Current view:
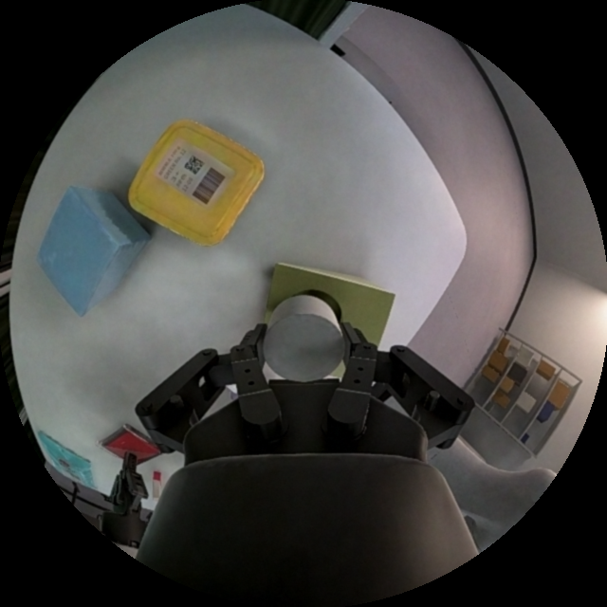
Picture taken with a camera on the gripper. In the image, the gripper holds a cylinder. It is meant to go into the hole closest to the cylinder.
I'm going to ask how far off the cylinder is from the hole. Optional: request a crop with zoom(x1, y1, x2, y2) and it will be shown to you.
zoom(220, 250, 370, 400)
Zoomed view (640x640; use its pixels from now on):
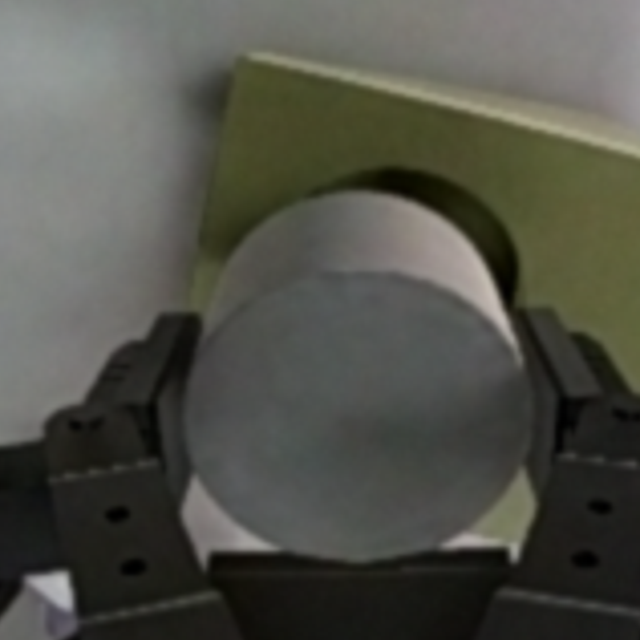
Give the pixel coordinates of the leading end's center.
[355, 327]
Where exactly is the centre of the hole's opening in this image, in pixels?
[392, 300]
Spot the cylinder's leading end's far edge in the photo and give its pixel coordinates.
[320, 443]
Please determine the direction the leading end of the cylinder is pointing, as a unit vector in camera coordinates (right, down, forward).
[-0.02, -0.33, 0.94]
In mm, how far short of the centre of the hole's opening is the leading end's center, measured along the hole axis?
Unclear at this size: probably 5 to 24 mm. A closer look would settle it.
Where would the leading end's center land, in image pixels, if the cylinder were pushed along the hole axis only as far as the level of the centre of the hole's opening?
[362, 304]
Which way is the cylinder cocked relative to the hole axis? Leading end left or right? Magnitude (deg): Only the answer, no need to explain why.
8° left
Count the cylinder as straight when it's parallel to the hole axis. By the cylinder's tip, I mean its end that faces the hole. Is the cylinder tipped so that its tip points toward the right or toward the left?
Its tip points toward the left.
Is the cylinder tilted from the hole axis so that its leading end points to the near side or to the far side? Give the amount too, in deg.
6° to the near side
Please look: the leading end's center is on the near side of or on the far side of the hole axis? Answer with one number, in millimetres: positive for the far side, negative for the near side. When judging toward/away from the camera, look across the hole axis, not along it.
+2.5
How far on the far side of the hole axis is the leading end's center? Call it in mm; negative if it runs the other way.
+2.5
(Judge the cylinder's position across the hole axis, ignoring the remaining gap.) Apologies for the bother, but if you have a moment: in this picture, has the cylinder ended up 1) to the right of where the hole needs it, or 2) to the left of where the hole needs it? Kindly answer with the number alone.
2
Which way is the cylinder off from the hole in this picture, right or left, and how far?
Left, 5.6 mm
